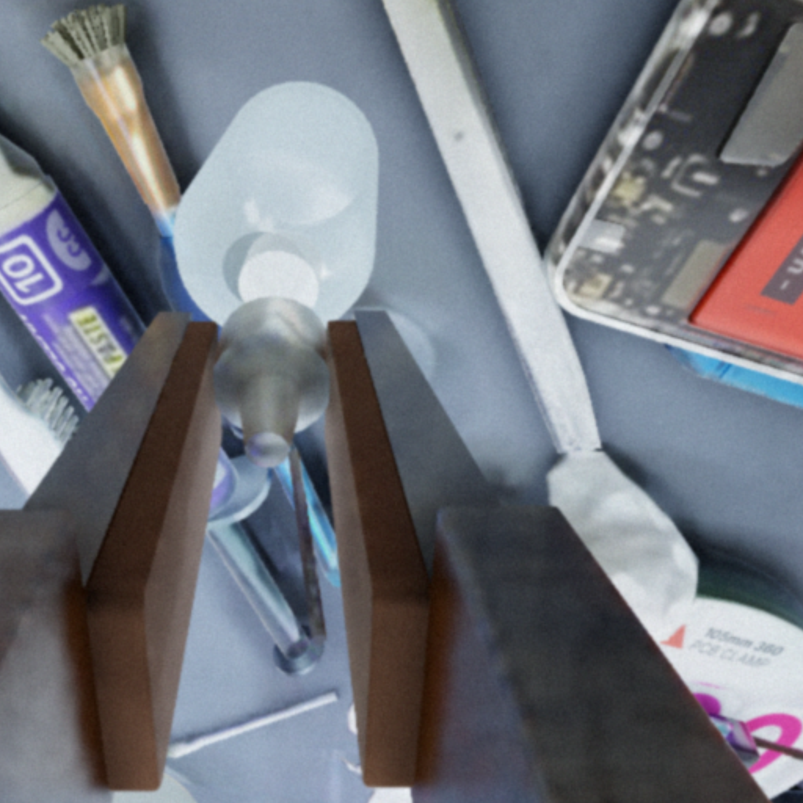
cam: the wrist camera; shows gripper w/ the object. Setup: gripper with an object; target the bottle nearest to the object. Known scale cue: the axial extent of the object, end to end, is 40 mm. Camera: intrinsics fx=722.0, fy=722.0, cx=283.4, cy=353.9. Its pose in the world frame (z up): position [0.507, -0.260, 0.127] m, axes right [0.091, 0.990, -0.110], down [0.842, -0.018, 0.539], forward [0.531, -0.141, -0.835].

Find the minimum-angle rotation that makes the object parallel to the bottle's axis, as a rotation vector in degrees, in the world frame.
[5, 2, 0]
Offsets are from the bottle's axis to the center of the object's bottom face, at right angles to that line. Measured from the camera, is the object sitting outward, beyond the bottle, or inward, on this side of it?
Outward
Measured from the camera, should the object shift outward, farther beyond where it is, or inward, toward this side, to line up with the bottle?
Inward
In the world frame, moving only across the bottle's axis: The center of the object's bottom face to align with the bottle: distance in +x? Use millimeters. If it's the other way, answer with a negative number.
-5.0
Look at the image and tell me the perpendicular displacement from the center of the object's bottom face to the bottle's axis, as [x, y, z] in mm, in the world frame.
[-5.0, 0.4, 0.0]
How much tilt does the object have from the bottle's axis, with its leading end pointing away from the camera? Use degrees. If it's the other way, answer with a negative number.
4
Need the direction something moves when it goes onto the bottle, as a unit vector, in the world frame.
[0.00, 0.00, -1.00]
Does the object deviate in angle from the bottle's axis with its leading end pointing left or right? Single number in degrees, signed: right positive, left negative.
-4
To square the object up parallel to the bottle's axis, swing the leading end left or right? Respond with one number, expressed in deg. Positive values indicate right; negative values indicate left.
4
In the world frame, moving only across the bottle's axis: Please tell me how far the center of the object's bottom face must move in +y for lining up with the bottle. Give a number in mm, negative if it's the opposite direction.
0.4
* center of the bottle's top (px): (278, 287)
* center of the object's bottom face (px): (274, 346)
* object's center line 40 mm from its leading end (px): (254, 629)
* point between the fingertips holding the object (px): (272, 379)
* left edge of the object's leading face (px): (219, 335)
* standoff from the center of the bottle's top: 5.2 mm
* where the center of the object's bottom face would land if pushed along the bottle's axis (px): (279, 323)
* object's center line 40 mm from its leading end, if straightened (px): (205, 645)
